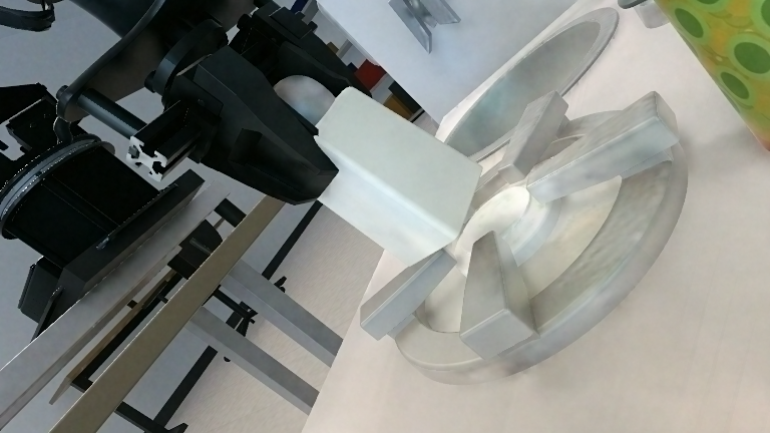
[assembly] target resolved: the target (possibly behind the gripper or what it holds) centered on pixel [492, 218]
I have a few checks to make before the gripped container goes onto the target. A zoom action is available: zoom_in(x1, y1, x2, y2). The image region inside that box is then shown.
zoom_in(260, 0, 660, 400)
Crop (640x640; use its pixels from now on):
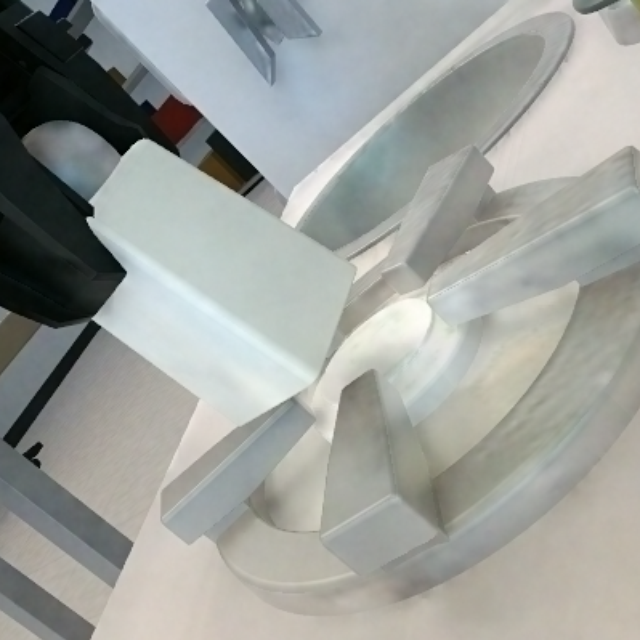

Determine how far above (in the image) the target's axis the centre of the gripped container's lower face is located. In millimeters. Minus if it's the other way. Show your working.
Bottom at x=297, y=349, target at x=372, y=349
Gap along the axis ≈ 18.6 mm
Pushed straight on, it lands at x=349, y=399
Its miss has a component of 51.9 px toward the bottom of the picture
Scale that way ≈ 4.04 px/mm
Offset = 51.9 / 4.04 = 12.8 mm
So: -12.8

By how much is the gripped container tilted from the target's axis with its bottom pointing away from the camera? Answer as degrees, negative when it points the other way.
-2

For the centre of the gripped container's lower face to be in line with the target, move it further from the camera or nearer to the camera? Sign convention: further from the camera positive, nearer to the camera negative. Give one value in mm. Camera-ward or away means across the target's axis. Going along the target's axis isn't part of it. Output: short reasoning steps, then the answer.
Bottom at x=297, y=349, target at x=372, y=349
Gap along the axis ≈ 18.6 mm
Pushed straight on, it lands at x=349, y=399
Its miss has a component of 19.7 px nearer to the camera
Scale that way ≈ 1.71 px/mm
Offset = 19.7 / 1.71 = 11.5 mm
So: 11.5

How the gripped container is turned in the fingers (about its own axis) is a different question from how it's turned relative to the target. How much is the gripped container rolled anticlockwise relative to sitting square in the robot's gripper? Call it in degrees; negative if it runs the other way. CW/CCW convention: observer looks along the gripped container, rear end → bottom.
-13

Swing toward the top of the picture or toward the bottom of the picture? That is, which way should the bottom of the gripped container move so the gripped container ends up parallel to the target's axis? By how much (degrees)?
down, 9°

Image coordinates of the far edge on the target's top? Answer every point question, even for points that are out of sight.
x=351, y=332

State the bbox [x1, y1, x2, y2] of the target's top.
[319, 297, 430, 404]

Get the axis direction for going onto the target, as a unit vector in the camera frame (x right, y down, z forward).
[0.72, 0.65, 0.23]

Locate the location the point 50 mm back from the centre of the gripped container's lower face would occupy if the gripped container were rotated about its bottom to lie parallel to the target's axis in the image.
x=140, y=201

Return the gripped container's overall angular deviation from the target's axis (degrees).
9°

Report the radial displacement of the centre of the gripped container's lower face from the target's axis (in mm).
17.3 mm
